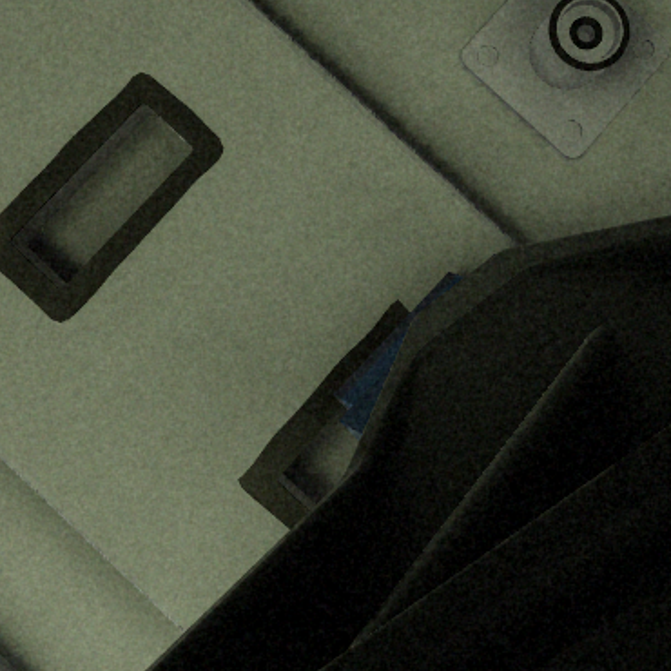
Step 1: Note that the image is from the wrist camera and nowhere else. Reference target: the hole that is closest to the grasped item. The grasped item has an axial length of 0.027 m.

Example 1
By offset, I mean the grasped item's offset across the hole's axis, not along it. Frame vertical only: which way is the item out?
Toward the top
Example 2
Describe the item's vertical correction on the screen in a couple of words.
Move it down
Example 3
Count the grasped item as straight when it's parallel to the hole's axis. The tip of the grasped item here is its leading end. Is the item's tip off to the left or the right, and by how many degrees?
The left, 18°
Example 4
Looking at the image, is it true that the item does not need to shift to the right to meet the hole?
Yes
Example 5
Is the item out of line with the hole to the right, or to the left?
right
